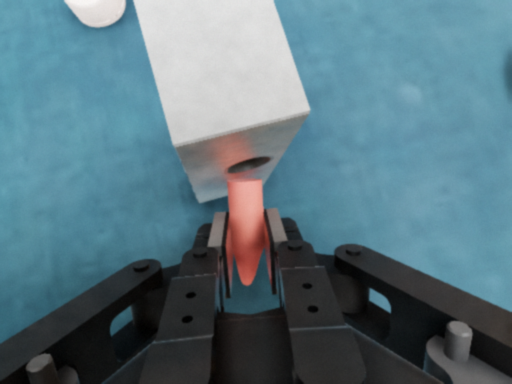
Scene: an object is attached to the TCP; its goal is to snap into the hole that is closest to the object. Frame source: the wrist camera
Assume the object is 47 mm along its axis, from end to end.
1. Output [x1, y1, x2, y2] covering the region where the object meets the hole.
[160, 130, 360, 330]
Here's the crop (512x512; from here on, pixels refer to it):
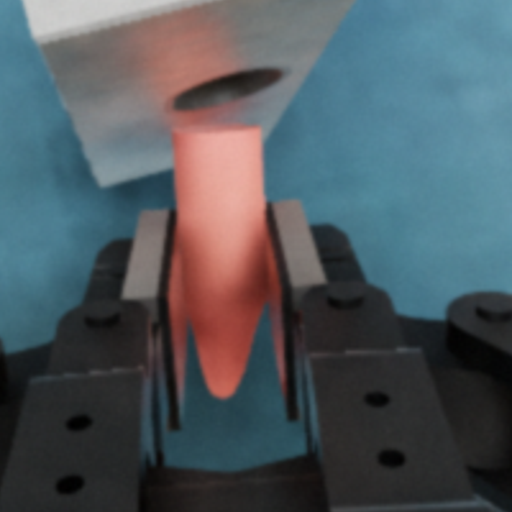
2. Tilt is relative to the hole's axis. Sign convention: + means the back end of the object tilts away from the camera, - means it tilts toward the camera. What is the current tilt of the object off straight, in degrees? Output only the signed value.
+15
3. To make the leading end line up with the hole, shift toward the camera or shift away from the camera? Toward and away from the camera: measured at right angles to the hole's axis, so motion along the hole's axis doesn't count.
toward
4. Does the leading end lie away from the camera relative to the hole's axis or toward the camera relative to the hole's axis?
away
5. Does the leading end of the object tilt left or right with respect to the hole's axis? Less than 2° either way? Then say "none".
right
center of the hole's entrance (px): (226, 89)
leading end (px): (215, 128)
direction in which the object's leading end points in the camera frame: [-0.05, -0.99, -0.12]
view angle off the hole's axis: 77°
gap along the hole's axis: 3 mm
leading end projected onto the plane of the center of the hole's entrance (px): (210, 111)
